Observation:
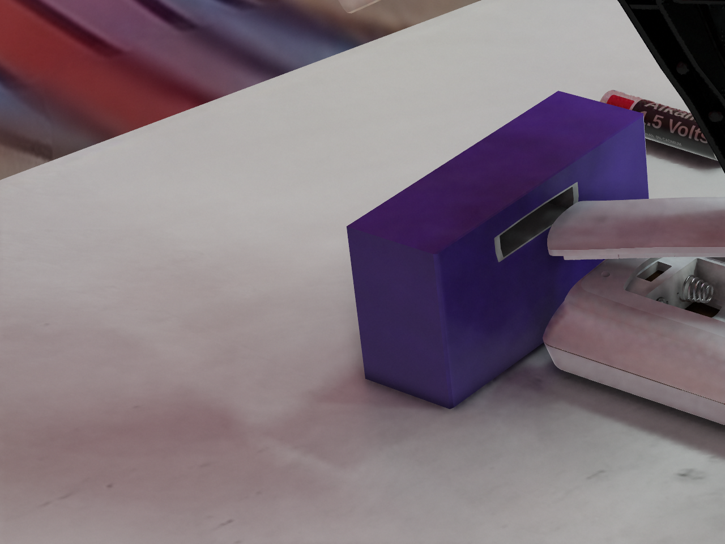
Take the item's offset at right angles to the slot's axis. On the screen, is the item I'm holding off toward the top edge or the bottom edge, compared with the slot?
bottom
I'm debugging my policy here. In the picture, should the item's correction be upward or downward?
Upward
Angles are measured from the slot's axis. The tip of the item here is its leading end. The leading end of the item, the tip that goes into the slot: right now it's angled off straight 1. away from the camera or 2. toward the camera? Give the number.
2
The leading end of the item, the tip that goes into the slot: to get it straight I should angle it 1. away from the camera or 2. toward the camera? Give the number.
1
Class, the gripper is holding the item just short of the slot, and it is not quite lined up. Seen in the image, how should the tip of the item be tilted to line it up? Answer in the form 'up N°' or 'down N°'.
up 17°
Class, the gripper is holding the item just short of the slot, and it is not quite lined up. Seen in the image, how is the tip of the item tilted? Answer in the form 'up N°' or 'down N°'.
down 17°
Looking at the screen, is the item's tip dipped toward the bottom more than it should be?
Yes
